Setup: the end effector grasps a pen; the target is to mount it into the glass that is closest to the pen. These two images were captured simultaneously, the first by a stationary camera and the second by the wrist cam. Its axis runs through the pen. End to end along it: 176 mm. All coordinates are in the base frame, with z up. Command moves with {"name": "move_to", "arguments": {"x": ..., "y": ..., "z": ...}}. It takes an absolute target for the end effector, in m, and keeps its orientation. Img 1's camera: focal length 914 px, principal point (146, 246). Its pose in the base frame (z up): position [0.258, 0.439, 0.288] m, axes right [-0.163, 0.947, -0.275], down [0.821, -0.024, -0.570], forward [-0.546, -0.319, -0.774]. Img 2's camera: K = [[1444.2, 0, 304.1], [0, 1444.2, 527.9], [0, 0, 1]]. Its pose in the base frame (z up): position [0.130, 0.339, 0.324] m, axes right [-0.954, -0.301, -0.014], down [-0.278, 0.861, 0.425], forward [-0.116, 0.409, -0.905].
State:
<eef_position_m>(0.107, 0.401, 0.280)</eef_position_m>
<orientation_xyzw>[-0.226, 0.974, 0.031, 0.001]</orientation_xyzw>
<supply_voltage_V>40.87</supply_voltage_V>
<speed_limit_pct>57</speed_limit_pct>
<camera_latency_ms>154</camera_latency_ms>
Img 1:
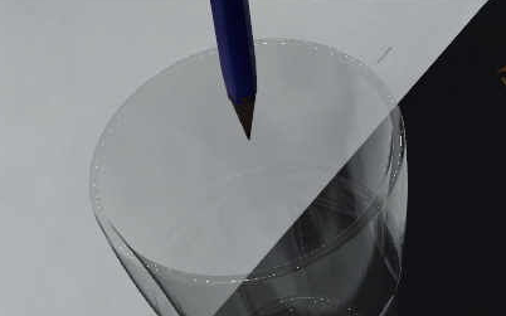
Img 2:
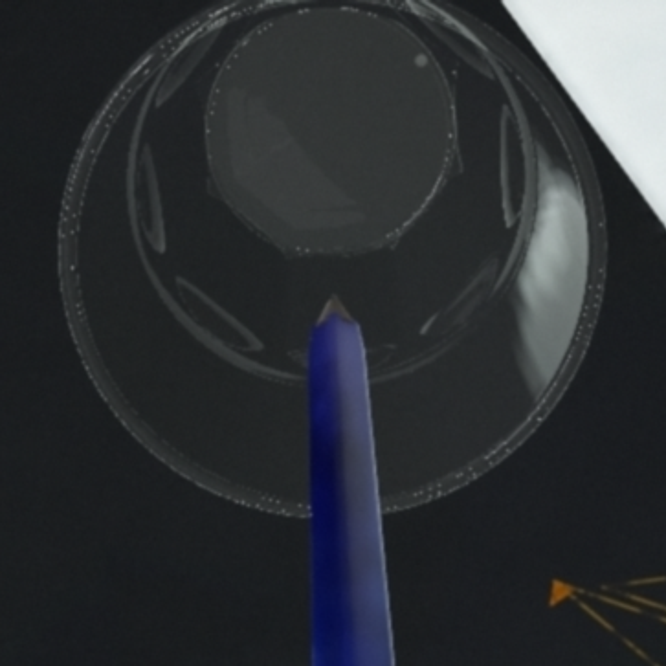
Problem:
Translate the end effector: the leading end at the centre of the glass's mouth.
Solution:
{"name": "move_to", "arguments": {"x": 0.108, "y": 0.398, "z": 0.278}}
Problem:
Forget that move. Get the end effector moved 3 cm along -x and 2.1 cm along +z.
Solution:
{"name": "move_to", "arguments": {"x": 0.077, "y": 0.401, "z": 0.301}}
